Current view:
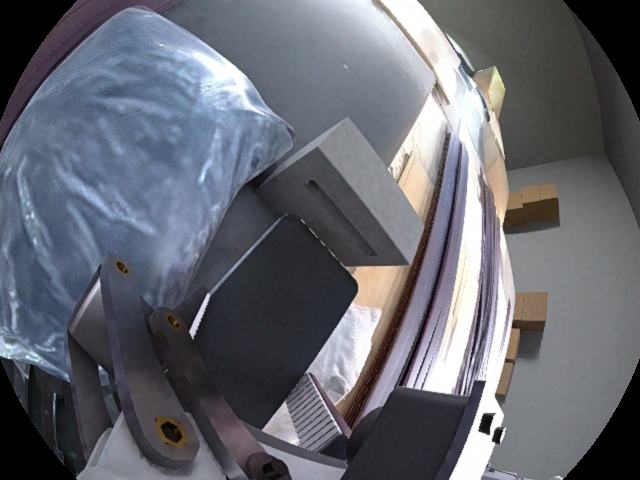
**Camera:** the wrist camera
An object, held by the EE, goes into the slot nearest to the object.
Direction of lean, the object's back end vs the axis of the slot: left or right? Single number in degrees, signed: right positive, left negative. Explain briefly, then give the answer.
Leading end at (326, 250)
50 mm back along its center line: (281, 309)
If it were straight, that would be at (286, 314)
The difference has a component of 6.7 px left
At about 1.68 px/mm, that's 6.7 / 1.68 = 4.0 mm
Its back end leans asin(4.0 / 50) = 5° that way, so its leading end points right
Answer: -5
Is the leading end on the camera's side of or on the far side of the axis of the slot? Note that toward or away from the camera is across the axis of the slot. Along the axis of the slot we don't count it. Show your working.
Leading end at (326, 250), slot at (343, 222)
Gap along the axis ≈ 24.0 mm
Pushed straight in, it lands at (342, 225)
Its miss has a component of 3.3 px away from the camera
Scale that way ≈ 0.76 px/mm
Offset = 3.3 / 0.76 = 4.3 mm
Answer: Far side
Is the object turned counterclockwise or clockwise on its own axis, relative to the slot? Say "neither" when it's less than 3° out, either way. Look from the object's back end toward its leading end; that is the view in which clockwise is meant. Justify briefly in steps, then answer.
Across its leading end, its midline runs from (293, 214) to (356, 283)
Matched to the slot, that would run from (295, 212) to (352, 283)
So it's rolled about 7° counterclockwise
Answer: Counterclockwise
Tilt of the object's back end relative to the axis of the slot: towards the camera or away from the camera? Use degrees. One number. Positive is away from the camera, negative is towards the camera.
-4
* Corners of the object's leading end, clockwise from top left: (290, 216), (296, 212), (360, 282), (352, 283)
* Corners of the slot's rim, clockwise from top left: (302, 184), (312, 178), (378, 255), (367, 256)
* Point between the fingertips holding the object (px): (248, 344)
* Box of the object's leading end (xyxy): [290, 212, 360, 283]
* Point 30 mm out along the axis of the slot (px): (322, 255)
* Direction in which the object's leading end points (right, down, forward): [0.54, -0.67, 0.51]
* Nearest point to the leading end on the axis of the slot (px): (327, 247)
